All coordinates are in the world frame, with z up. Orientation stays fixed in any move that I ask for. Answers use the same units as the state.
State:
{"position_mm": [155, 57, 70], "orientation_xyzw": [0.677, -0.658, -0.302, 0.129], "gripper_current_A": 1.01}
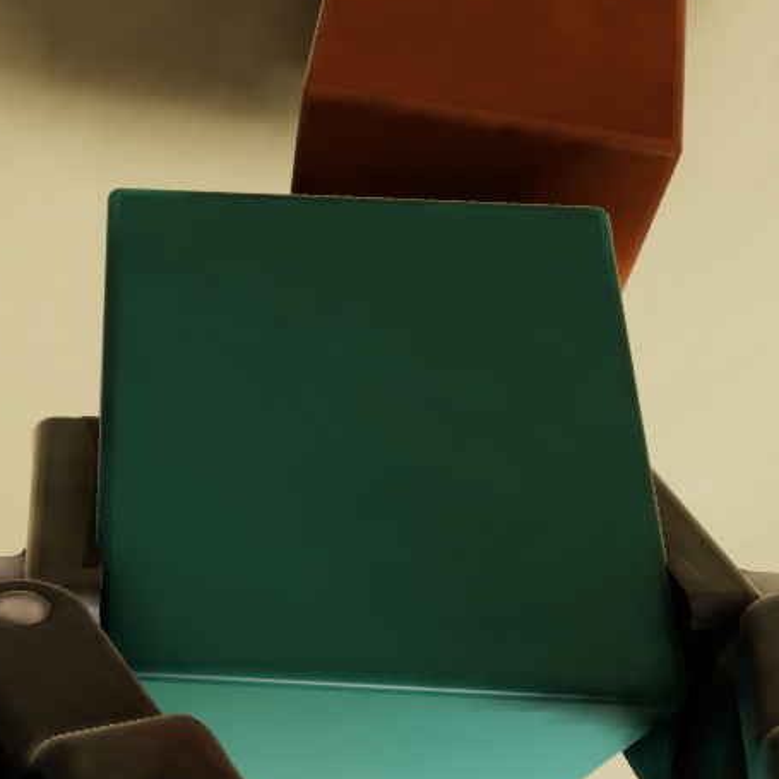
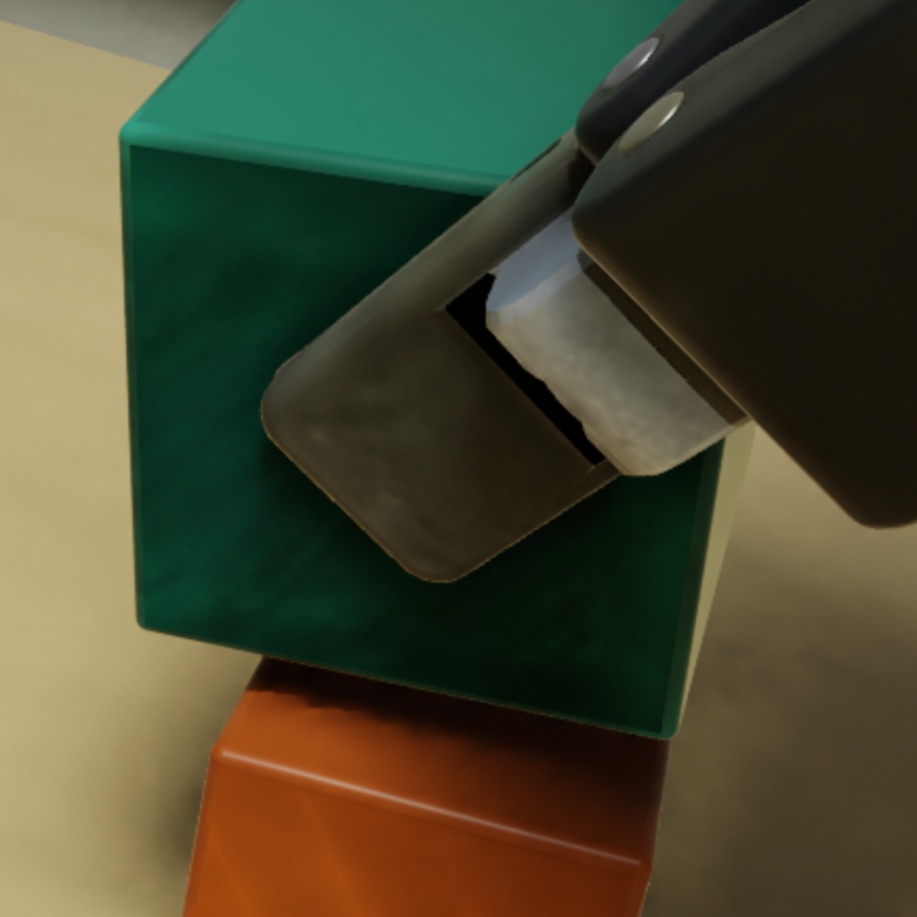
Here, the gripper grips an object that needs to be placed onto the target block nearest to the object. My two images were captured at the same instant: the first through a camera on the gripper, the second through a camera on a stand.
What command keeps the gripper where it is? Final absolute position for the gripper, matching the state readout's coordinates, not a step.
[155, 57, 70]
